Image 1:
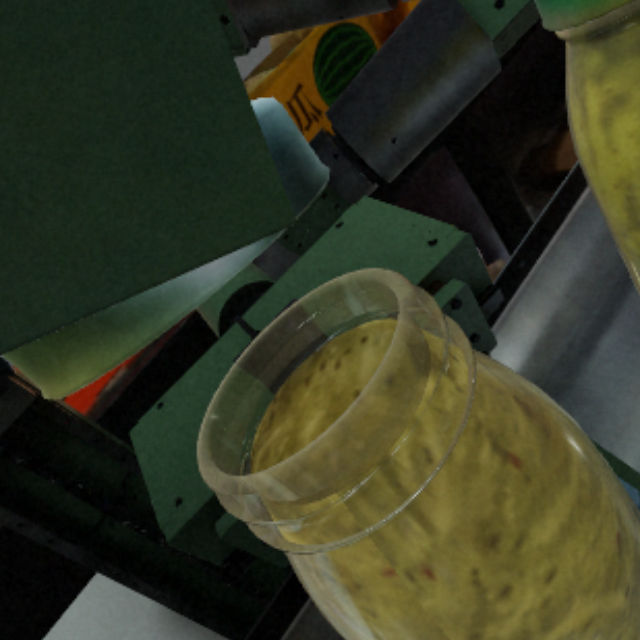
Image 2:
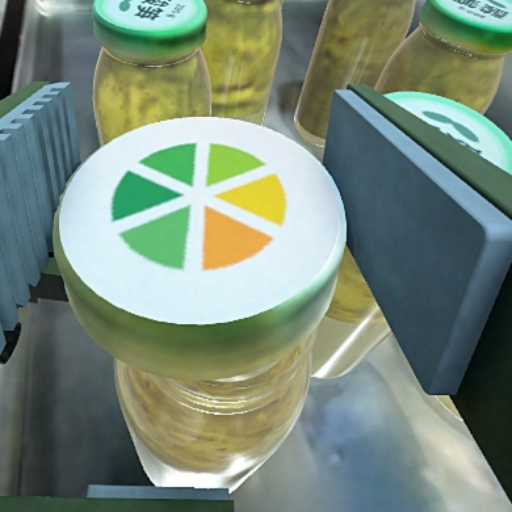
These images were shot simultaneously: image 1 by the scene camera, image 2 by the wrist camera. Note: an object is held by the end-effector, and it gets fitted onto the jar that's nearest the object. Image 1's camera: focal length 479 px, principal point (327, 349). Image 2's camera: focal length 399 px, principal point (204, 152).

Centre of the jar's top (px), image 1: (293, 365)
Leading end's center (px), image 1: (192, 277)
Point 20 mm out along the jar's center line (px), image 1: (199, 275)
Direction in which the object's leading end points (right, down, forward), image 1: [0.57, 0.73, 0.38]
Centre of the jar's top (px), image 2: (226, 281)
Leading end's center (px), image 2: (200, 240)
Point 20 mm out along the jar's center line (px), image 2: (236, 233)
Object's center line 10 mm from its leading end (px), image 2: (199, 205)
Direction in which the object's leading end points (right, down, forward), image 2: [0.02, 0.77, 0.63]
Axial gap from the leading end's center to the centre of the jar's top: 0.0193 m
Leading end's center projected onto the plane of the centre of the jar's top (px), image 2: (196, 285)
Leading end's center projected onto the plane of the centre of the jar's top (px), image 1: (276, 356)
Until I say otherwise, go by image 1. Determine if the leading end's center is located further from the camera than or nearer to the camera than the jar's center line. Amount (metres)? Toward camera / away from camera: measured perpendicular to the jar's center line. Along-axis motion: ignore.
Further, 0.0071 m
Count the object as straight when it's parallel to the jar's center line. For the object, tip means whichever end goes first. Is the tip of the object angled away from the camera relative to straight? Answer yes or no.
no
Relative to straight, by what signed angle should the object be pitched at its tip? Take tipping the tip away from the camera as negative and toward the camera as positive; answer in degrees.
-4°
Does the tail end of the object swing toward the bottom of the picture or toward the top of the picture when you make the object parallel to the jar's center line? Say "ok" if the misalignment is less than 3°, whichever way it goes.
Down
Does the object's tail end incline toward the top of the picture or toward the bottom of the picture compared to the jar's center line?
Up
